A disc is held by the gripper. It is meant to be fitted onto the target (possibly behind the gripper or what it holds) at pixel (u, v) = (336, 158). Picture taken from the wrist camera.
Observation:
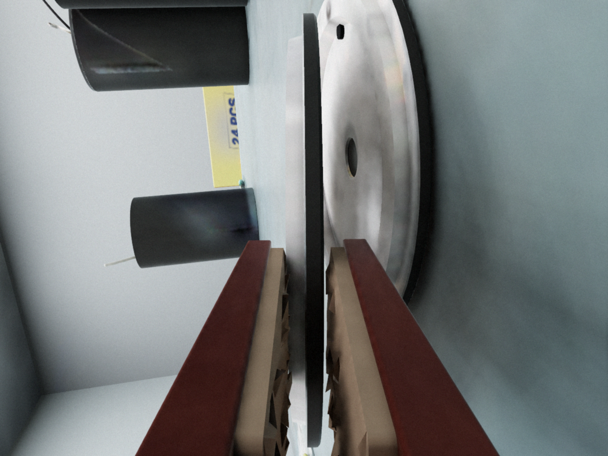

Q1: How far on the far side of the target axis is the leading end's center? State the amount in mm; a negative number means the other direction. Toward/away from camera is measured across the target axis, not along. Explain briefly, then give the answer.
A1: Leading end at [315, 229], target at [336, 158]
Gap along the axis ≈ 10.9 mm
Pushed straight on, it lands at [358, 225]
Its miss has a component of 16.5 px towards the camera
Scale that way ≈ 1.03 px/mm
Offset = 16.5 / 1.03 = 16.0 mm
Answer: -16.0
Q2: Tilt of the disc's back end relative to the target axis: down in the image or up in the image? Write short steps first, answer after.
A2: Leading end at [315, 229]
10 mm back along its center line: [273, 230]
If it were straight, that would be at [274, 234]
The difference has a component of 3.3 px up in the image
At about 4.15 px/mm, that's 3.3 / 4.15 = 0.8 mm
Its back end leans asin(0.8 / 10) = 5° that way, so its leading end points down in the image
Answer: Up
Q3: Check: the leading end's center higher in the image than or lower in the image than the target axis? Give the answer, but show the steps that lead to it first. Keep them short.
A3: Leading end at [315, 229], target at [336, 158]
Gap along the axis ≈ 10.9 mm
Pushed straight on, it lands at [358, 225]
Its miss has a component of 67.8 px down in the image
Scale that way ≈ 3.81 px/mm
Offset = 67.8 / 3.81 = 17.8 mm
Answer: Lower
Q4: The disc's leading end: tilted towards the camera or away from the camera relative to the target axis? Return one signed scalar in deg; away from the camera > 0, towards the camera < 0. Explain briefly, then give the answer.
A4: Leading end at [315, 229]
10 mm back along its center line: [273, 230]
If it were straight, that would be at [274, 234]
The difference has a component of 0.9 px away from the camera
At about 0.53 px/mm, that's 0.9 / 0.53 = 1.7 mm
Its back end leans asin(1.7 / 10) = 10° that way, so its leading end points towards the camera
Answer: -10
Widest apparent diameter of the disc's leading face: 433 px
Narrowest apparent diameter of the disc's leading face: 13 px
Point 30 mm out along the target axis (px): [227, 167]
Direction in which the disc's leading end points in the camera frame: [1.00, -0.01, 0.00]
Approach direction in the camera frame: [0.98, -0.10, 0.17]
